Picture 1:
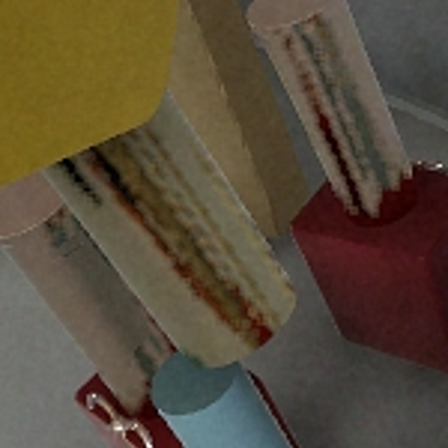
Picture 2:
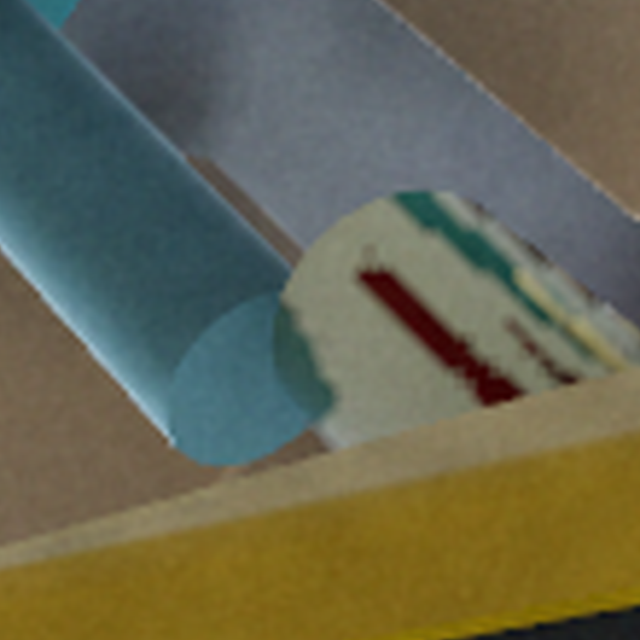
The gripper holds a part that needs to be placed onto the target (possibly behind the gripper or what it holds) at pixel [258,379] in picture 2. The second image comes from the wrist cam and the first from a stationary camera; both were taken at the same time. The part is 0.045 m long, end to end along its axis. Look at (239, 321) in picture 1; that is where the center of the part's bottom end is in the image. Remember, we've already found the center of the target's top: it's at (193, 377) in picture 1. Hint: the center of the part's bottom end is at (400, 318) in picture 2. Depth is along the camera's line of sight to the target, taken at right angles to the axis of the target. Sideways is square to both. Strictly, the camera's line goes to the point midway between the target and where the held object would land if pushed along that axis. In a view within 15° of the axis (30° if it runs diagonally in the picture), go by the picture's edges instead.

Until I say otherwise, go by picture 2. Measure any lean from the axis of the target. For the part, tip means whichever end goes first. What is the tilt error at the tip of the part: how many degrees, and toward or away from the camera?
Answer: 12° away from the camera
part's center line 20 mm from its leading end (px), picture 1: (122, 156)
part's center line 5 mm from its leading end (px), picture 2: (449, 364)
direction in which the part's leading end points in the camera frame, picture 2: [-0.52, -0.34, 0.78]
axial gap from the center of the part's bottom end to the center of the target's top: 2.1 mm
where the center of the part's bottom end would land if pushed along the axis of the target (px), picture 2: (375, 294)
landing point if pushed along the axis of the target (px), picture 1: (247, 336)
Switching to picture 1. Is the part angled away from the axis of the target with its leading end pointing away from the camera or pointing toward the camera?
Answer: toward
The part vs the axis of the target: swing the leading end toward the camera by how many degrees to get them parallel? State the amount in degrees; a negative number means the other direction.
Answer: -12
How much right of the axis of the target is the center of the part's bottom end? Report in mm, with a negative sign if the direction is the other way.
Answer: 6.5
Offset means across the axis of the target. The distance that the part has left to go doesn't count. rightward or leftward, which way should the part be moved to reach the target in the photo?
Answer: leftward
